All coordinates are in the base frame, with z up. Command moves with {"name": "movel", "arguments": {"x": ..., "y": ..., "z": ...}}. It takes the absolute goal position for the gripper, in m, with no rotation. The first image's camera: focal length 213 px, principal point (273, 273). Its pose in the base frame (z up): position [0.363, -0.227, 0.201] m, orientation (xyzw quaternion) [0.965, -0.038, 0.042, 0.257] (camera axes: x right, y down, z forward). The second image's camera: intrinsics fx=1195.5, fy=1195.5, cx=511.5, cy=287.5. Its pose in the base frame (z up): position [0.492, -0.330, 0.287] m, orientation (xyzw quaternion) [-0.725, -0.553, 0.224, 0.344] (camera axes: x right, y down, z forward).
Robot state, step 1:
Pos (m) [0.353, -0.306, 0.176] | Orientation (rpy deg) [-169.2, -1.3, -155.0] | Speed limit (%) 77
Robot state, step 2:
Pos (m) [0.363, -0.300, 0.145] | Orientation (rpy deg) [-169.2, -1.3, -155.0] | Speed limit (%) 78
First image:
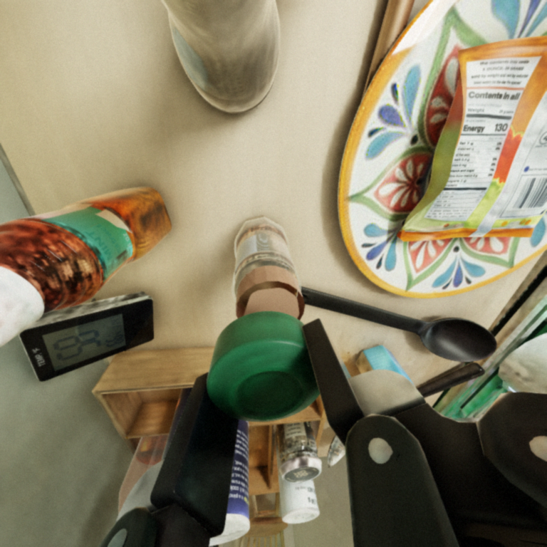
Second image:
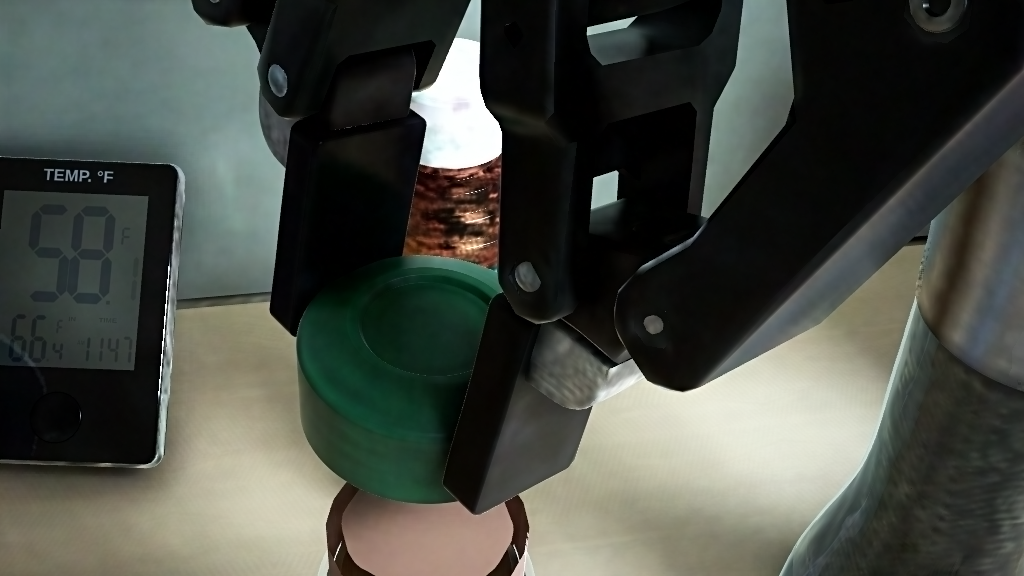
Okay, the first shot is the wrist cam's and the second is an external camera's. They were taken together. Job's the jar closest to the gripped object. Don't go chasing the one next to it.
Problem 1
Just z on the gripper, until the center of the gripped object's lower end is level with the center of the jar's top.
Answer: {"name": "movel", "arguments": {"x": 0.363, "y": -0.300, "z": 0.121}}
